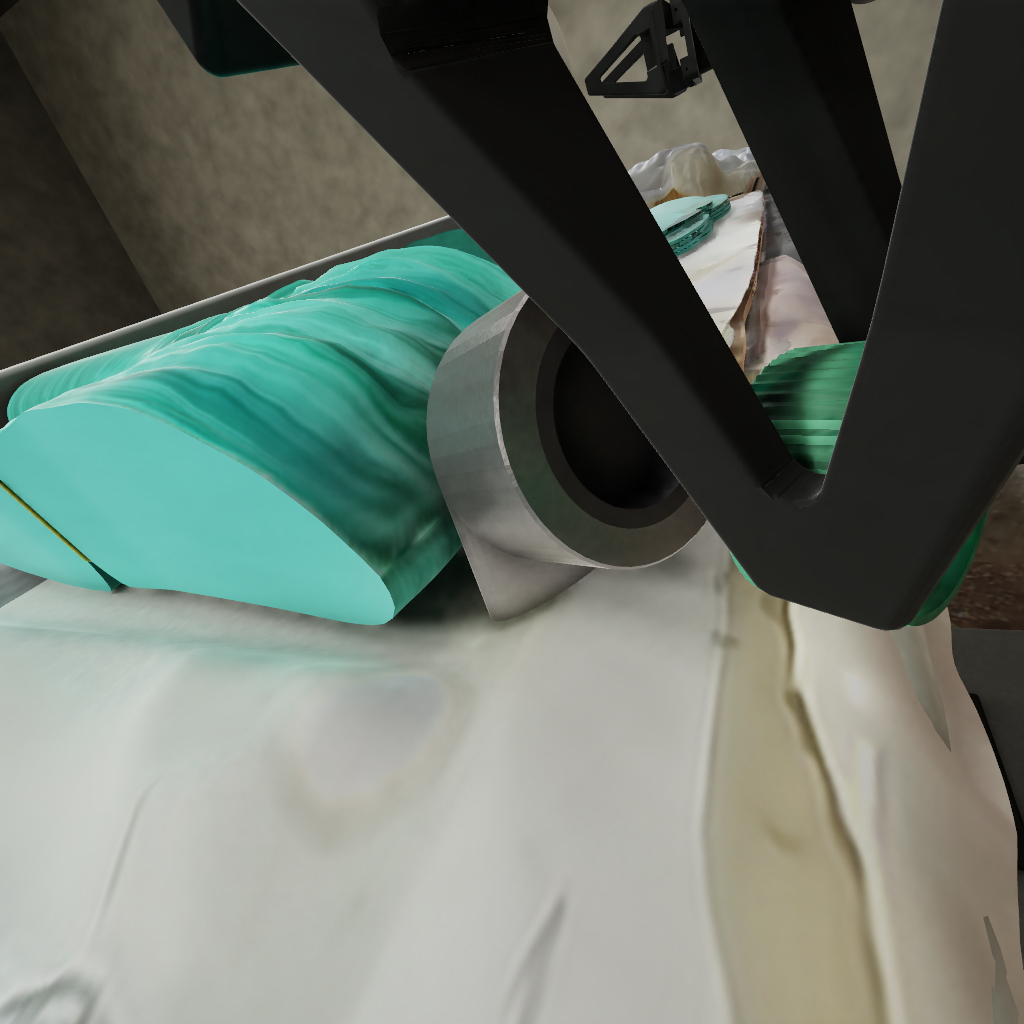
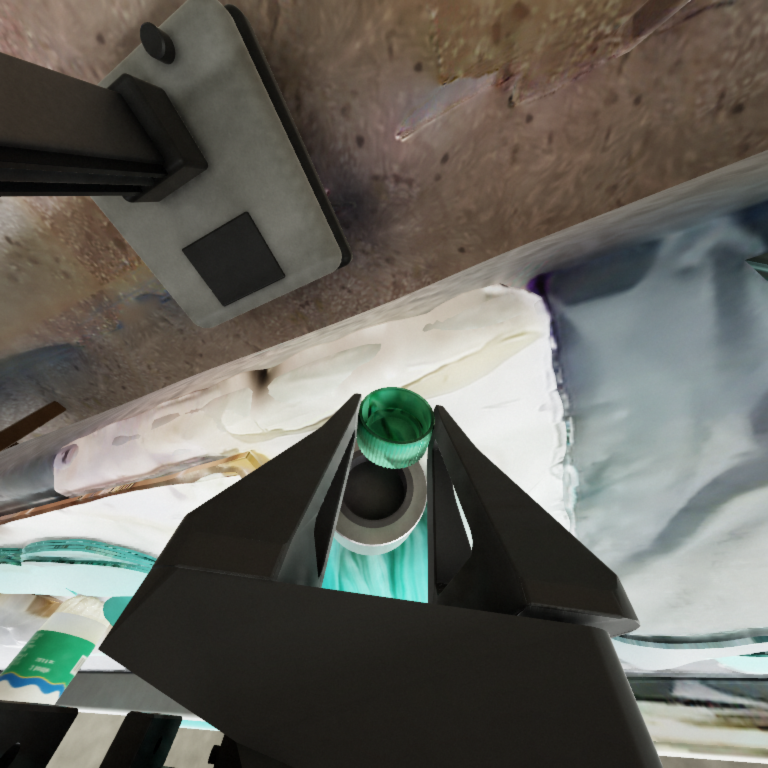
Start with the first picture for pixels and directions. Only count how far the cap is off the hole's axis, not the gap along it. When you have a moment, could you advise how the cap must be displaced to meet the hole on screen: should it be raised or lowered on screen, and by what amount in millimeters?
Raised, 12.3 mm

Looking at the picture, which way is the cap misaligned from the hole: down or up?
Down

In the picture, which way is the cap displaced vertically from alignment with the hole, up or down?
Down

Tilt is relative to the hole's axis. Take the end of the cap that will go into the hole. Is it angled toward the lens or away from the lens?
Toward the lens

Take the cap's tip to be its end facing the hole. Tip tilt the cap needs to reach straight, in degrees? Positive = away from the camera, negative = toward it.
+2°

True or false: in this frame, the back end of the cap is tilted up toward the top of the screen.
False
